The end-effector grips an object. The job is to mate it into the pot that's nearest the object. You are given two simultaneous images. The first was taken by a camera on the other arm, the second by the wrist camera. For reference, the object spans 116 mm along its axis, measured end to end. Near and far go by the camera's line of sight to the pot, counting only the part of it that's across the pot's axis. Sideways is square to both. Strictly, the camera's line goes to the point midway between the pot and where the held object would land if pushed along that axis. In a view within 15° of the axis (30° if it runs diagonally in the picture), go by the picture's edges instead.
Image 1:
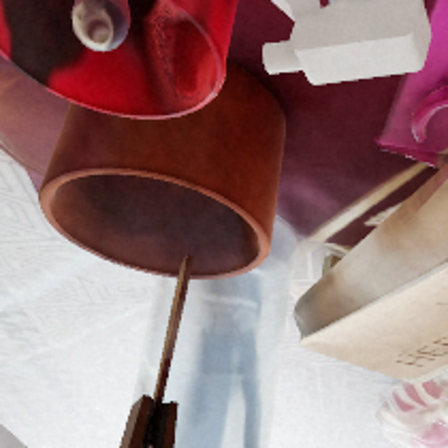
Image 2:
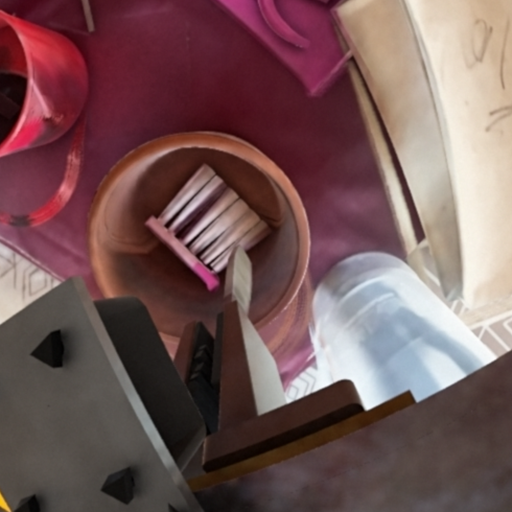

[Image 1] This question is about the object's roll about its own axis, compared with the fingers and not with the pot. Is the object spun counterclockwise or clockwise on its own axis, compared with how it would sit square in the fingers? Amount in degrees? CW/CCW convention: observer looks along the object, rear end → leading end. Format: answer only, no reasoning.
counterclockwise, 1°
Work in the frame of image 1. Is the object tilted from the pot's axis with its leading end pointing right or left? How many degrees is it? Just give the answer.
0°
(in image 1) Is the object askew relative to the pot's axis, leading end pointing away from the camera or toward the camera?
away
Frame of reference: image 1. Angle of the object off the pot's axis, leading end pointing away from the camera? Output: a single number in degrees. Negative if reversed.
4
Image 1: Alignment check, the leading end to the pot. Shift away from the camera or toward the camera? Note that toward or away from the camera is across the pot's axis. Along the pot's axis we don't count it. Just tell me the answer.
toward
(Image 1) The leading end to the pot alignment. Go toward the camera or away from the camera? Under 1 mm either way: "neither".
toward
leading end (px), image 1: [187, 259]
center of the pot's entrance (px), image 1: [157, 229]
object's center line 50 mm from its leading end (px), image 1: [171, 335]
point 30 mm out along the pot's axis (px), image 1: [146, 277]
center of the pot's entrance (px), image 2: [194, 250]
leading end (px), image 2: [242, 255]
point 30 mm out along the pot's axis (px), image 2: [187, 271]
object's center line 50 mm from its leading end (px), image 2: [238, 291]
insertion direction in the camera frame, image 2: [0.02, -0.41, 0.91]
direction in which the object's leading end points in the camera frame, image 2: [0.06, -0.37, 0.93]
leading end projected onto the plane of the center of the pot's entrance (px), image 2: [242, 251]
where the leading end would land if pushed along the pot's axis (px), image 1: [189, 250]
